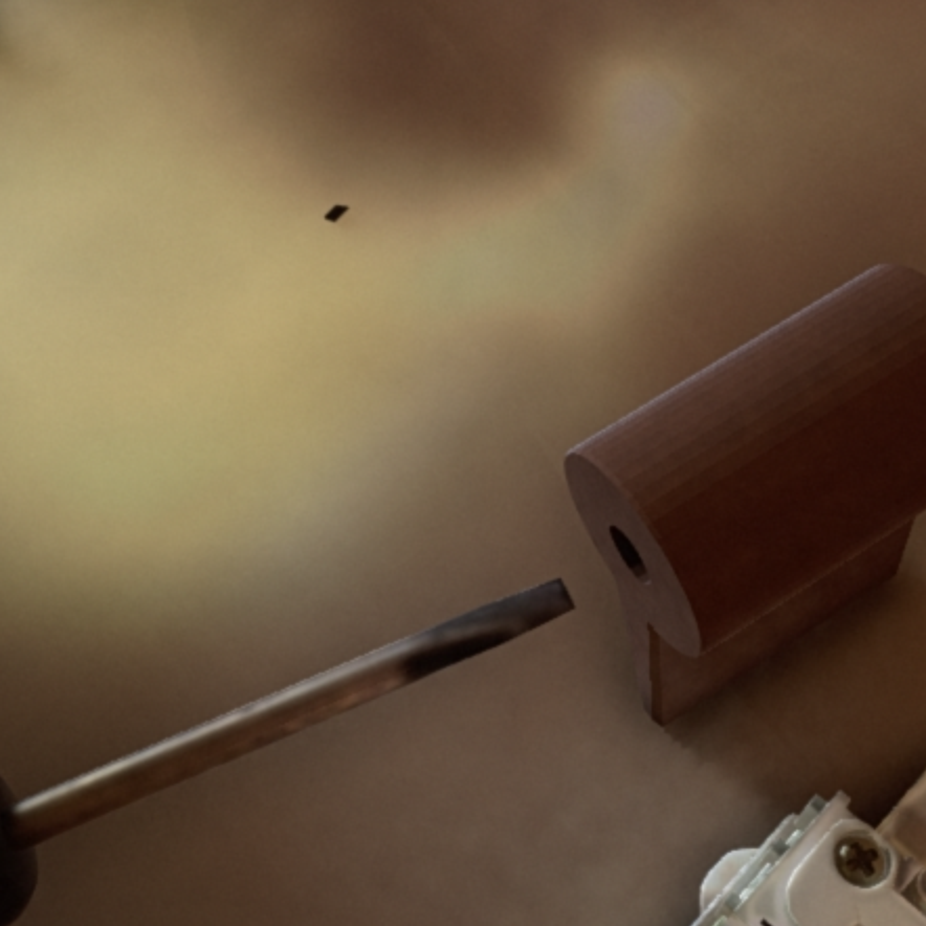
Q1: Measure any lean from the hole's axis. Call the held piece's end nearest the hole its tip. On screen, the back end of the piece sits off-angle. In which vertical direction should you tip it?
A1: Down
